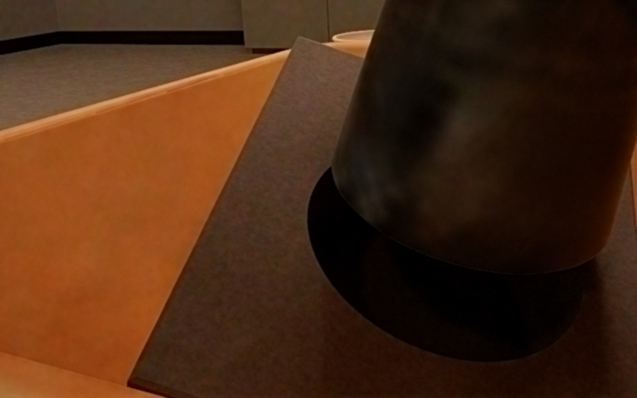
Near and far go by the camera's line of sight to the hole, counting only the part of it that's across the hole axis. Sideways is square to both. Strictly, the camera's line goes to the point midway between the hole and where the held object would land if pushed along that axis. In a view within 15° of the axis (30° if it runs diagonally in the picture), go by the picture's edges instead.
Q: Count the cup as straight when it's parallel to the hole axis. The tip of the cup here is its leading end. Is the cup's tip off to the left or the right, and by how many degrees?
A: The right, 9°
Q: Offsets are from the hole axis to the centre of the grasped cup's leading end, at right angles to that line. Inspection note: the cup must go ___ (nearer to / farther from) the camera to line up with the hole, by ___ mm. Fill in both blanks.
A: Nearer to, 12 mm
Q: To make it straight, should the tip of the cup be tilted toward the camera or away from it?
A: The tip should be tilted 9° away from the camera.
